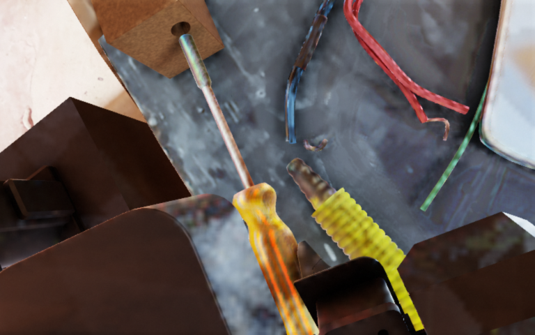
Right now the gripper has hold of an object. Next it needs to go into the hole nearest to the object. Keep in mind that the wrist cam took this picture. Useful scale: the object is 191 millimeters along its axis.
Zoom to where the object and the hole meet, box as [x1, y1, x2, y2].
[150, 0, 250, 100]
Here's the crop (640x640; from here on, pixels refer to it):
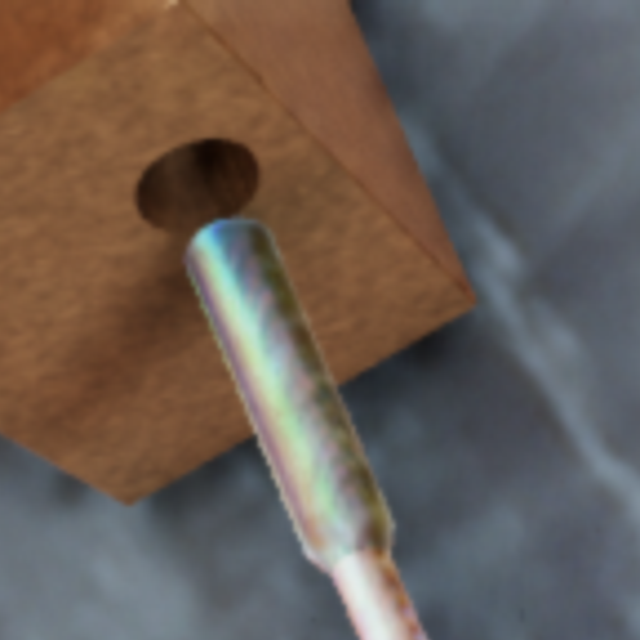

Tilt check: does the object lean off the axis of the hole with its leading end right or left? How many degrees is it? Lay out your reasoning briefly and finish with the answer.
Leading end at (226, 244)
30 mm back along its center line: (342, 524)
If it were straight, that would be at (341, 522)
The difference has a component of 0.8 px right
At about 10.94 px/mm, that's 0.8 / 10.94 = 0.1 mm
Its back end leans asin(0.1 / 30) = 0° that way
Final answer: 0°

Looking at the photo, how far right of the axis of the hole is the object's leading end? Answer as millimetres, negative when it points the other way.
0.4

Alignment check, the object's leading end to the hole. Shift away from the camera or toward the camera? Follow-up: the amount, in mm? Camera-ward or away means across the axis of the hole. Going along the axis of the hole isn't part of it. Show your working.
Leading end at (226, 244), hole at (198, 186)
Gap along the axis ≈ 1.9 mm
Pushed straight in, it lands at (219, 226)
Its miss has a component of 45.0 px away from the camera
Scale that way ≈ 6.57 px/mm
Offset = 45.0 / 6.57 = 6.8 mm
Final answer: toward, 6.8 mm

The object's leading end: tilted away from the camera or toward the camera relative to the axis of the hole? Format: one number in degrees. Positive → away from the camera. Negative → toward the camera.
-1

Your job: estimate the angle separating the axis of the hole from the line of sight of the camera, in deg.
56°

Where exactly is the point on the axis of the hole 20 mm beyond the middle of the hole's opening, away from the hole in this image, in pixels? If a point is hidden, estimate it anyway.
(276, 375)

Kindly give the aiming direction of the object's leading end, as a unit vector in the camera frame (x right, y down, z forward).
[-0.39, -0.91, 0.15]
